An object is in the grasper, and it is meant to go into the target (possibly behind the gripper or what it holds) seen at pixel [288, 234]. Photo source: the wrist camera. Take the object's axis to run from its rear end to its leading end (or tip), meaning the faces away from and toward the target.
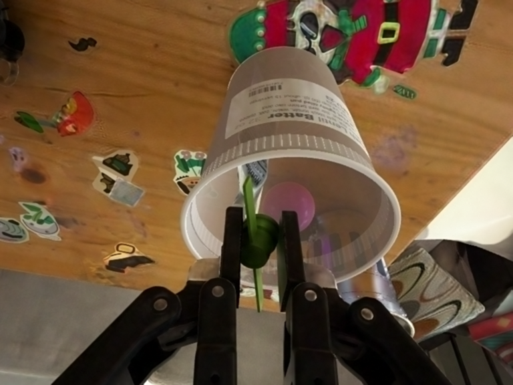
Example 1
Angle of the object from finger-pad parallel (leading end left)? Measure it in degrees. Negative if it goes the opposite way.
-12

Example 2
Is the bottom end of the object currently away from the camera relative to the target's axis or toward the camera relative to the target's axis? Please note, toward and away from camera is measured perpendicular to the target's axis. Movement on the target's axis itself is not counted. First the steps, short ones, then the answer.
Leading end at (261, 230), target at (288, 234)
Gap along the axis ≈ 19.8 mm
Pushed straight in, it lands at (261, 198)
Its miss has a component of 36.6 px toward the camera
Scale that way ≈ 1.27 px/mm
Offset = 36.6 / 1.27 = 28.8 mm
=> toward

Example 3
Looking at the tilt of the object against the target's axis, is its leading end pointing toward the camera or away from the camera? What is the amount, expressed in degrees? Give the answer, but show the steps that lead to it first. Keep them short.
Leading end at (261, 230)
10 mm back along its center line: (256, 243)
If it were straight, that would be at (260, 248)
The difference has a component of 3.9 px toward the camera
At about 1.4 px/mm, that's 3.9 / 1.4 = 2.8 mm
Its rear end leans asin(2.8 / 10) = 16° that way, so its leading end points away from the camera
=> away, 16°

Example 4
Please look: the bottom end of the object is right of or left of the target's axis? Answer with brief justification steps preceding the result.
Leading end at (261, 230), target at (288, 234)
Gap along the axis ≈ 19.8 mm
Pushed straight in, it lands at (261, 198)
Its miss has a component of 26.6 px left
Scale that way ≈ 1.94 px/mm
Offset = 26.6 / 1.94 = 13.7 mm
=> left

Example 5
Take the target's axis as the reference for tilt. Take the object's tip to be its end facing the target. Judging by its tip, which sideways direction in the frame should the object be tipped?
Left

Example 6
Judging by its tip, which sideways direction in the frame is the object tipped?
Right
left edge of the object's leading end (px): (241, 228)
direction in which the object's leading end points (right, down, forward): [0.19, -0.48, 0.85]
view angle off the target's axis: 52°
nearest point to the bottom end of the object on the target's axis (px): (290, 265)
